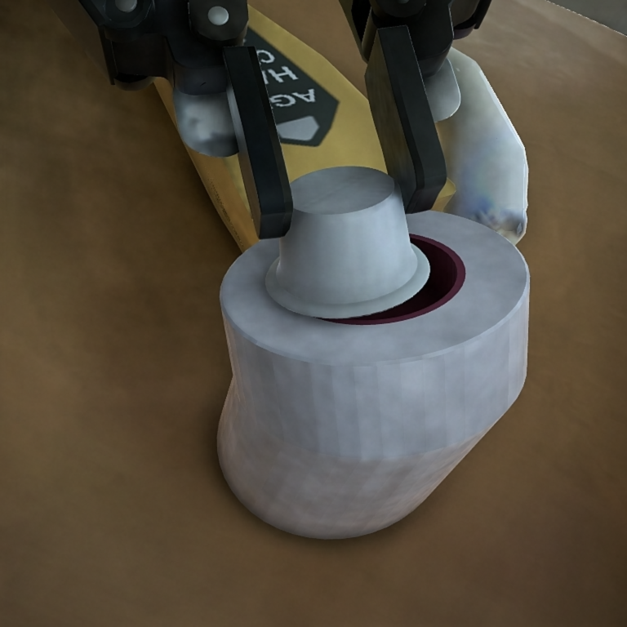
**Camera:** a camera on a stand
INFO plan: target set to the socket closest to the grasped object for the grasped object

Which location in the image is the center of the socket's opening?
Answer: [372, 274]

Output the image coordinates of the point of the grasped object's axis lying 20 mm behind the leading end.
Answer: [339, 198]

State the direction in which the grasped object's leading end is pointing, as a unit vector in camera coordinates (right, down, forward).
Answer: [0.11, 0.84, 0.53]

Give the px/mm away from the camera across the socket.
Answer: 2.1

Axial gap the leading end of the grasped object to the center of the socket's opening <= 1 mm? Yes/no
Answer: yes

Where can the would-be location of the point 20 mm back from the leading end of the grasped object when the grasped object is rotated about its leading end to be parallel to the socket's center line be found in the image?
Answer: [340, 198]

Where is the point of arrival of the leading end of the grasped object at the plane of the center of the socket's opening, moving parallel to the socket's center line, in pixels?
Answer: [347, 277]

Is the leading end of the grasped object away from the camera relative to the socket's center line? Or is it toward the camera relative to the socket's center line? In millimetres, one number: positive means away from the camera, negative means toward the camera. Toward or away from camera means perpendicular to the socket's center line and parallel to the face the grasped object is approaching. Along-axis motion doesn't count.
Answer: -0.6

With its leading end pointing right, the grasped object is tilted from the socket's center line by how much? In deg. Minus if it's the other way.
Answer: 1

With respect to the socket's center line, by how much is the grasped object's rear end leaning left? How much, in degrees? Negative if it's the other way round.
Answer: 1

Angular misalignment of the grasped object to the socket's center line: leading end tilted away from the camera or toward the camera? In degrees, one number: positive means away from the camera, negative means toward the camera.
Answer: 0

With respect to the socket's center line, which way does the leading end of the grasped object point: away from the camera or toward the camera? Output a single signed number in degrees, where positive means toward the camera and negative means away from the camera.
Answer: 0

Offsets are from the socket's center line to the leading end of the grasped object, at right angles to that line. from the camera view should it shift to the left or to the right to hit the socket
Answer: to the right

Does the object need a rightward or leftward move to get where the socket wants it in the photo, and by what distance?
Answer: Rightward, 5.9 mm

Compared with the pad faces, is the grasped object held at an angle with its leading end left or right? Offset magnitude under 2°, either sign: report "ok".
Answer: ok
